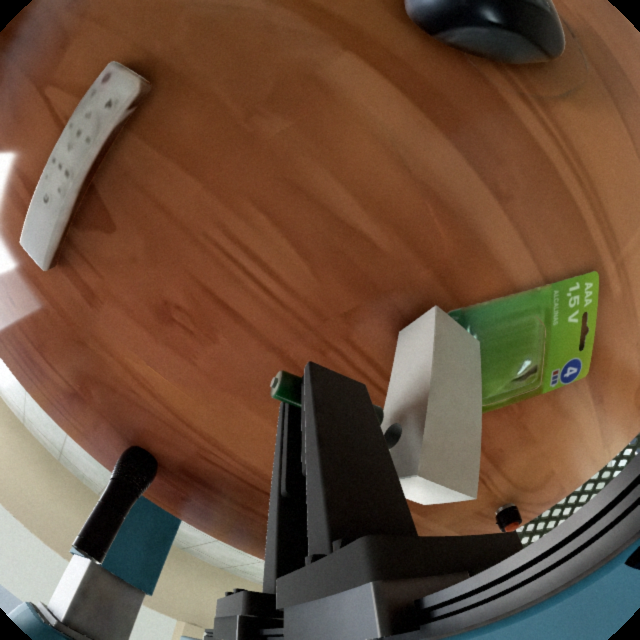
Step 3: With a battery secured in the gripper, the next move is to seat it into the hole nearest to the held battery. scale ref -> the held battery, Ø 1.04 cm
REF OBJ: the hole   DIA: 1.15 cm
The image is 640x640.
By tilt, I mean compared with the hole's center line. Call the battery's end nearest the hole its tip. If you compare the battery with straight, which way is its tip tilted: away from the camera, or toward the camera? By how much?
Away from the camera, 5 degrees
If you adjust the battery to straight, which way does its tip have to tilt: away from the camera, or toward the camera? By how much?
Toward the camera, 5 degrees
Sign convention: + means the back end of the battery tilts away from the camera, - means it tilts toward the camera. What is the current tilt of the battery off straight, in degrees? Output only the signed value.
-5
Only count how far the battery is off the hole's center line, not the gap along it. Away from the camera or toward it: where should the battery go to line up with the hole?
Toward it
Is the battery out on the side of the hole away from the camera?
Yes
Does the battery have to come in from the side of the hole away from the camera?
Yes
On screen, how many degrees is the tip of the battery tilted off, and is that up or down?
9°, up
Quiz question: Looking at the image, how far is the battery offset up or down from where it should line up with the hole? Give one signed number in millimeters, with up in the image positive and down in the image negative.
+3.1 mm
